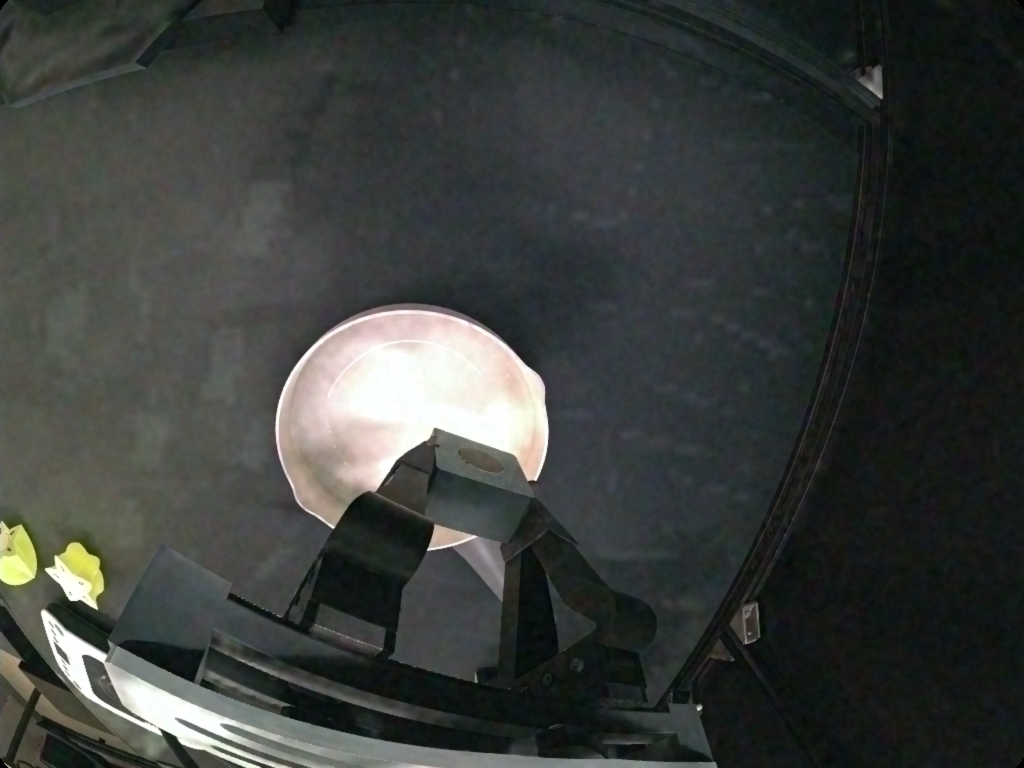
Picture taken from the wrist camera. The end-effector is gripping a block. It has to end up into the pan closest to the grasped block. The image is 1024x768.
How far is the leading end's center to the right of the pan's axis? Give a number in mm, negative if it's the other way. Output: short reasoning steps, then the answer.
Leading end at (465, 462), pan at (409, 445)
Gap along the axis ≈ 4.2 mm
Pushed straight in, it lands at (464, 457)
Its miss has a component of 53.5 px right
Scale that way ≈ 2.37 px/mm
Offset = 53.5 / 2.37 = 22.6 mm
Answer: +22.6
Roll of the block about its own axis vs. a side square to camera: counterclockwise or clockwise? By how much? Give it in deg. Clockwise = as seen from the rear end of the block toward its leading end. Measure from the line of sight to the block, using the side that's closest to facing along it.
33 degrees clockwise
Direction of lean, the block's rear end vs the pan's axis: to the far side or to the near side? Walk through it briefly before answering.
Leading end at (465, 462)
30 mm back along its center line: (474, 499)
If it were straight, that would be at (474, 506)
The difference has a component of 6.4 px to the near side
At about 2.19 px/mm, that's 6.4 / 2.19 = 2.9 mm
Its rear end leans asin(2.9 / 30) = 6° that way, so its leading end points to the far side
Answer: near side
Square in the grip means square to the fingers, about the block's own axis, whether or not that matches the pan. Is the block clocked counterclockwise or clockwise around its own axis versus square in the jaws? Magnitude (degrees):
9 degrees counterclockwise
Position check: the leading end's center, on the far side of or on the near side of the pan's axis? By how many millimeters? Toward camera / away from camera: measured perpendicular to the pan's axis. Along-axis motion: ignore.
8.2 mm to the far side
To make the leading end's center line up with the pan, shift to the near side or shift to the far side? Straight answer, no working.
near side
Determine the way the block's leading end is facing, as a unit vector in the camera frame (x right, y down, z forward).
[-0.19, -0.27, 0.94]
